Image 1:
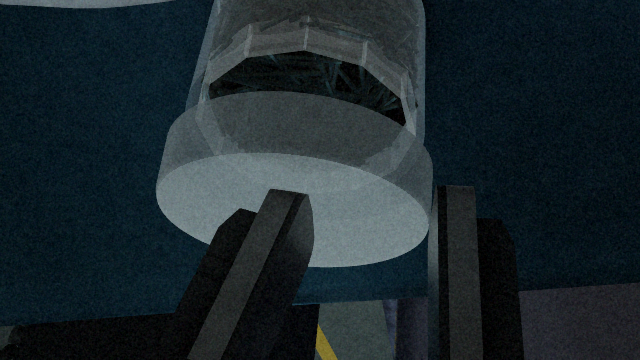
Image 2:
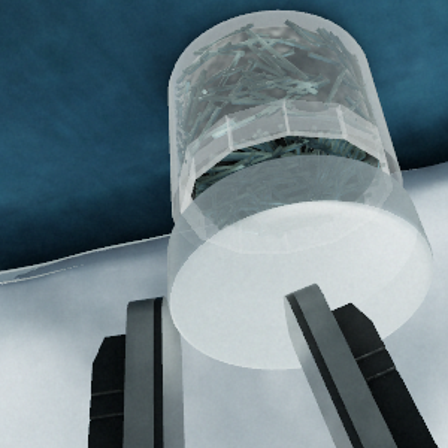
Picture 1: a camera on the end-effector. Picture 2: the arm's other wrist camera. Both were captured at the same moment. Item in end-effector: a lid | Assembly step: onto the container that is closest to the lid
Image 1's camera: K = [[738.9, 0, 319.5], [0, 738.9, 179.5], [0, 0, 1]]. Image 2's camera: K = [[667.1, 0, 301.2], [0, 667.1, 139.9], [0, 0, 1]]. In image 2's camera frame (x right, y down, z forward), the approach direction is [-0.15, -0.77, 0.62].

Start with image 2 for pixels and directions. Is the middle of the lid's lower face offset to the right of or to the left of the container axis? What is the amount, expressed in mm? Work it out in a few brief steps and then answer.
Leading end at (295, 249), container at (288, 199)
Gap along the axis ≈ 11.8 mm
Pushed straight on, it lands at (288, 204)
Its miss has a component of 1.0 px left
Scale that way ≈ 4.46 px/mm
Offset = 1.0 / 4.46 = 0.2 mm
Final answer: 0.2 mm left
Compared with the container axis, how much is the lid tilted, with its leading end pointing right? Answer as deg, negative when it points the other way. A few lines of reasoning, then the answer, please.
Leading end at (295, 249)
10 mm back along its center line: (303, 287)
If it were straight, that would be at (302, 292)
The difference has a component of 1.4 px right
At about 4.9 px/mm, that's 1.4 / 4.9 = 0.3 mm
Its tail end leans asin(0.3 / 10) = 2° that way, so its leading end points left
Final answer: -2
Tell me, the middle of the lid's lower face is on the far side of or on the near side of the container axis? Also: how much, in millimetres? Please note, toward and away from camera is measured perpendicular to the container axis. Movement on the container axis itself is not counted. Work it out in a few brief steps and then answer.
Image 2: leading end at (295, 249), container at (288, 199)
Image 1: leading end at (299, 165), container at (304, 128)
Let g be the gap along the axis, d the offset away from image 2's camera, and s the offset to the right in image 2
s ≈ -0.2 mm
In image 2 it looks 10.8 mm out along the axis: 0.83 g + 0.56 d = 10.8
In image 1 it looks 7.7 mm out along the axis: 0.76 g - 0.64 d + 0.12 s = 7.7
Solving: g = 11.7 mm, d = 1.9 mm
Final answer: 1.9 mm to the far side
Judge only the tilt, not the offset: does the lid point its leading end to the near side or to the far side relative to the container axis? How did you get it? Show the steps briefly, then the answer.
Leading end at (295, 249)
10 mm back along its center line: (303, 287)
If it were straight, that would be at (302, 292)
The difference has a component of 4.0 px to the near side
At about 2.21 px/mm, that's 4.0 / 2.21 = 1.8 mm
Its tail end leans asin(1.8 / 10) = 10° that way, so its leading end points to the far side
Final answer: far side
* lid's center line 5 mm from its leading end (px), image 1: (296, 187)
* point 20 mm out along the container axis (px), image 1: (294, 203)
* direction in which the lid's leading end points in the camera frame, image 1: [0.10, -0.89, 0.45]
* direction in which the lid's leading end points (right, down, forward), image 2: [-0.16, -0.64, 0.75]
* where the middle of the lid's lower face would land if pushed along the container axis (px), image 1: (305, 122)
